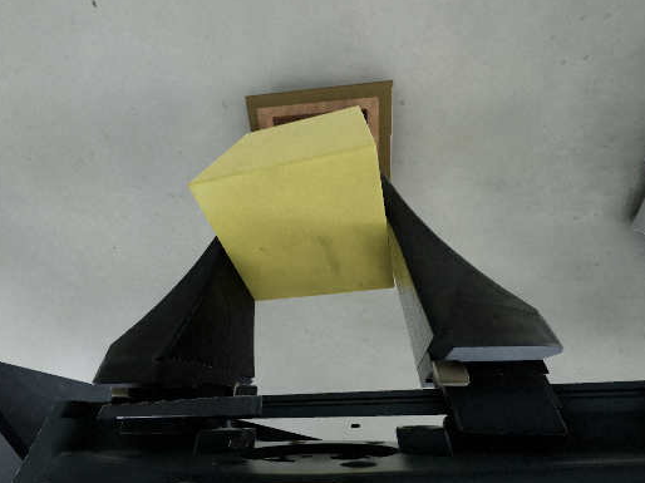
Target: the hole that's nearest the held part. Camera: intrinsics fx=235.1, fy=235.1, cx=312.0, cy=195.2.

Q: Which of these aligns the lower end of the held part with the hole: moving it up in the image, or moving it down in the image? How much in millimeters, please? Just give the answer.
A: 1.1 mm up
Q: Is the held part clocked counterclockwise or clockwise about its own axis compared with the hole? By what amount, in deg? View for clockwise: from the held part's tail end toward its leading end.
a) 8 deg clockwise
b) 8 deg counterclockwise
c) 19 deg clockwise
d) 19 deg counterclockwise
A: b
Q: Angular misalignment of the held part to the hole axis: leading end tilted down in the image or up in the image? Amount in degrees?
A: 10 deg up
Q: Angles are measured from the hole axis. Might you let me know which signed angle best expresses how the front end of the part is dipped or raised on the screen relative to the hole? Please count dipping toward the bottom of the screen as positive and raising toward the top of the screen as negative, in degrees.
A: -10°
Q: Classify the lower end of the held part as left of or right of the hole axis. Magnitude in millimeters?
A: 0.1 mm left
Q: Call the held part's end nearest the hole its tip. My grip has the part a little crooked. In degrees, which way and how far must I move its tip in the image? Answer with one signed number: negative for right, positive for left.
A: -5°
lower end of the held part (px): (314, 172)
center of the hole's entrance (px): (319, 163)
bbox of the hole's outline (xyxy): [266, 108, 368, 207]
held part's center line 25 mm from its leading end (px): (310, 194)
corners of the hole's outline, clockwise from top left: (266, 117), (368, 108), (368, 206), (279, 207)
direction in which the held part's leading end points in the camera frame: [0.09, -0.51, 0.86]
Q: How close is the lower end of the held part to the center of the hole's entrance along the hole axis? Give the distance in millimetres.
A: Unclear at this size: probably 13 to 29 mm. A closer look would settle it.
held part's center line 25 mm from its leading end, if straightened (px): (305, 185)
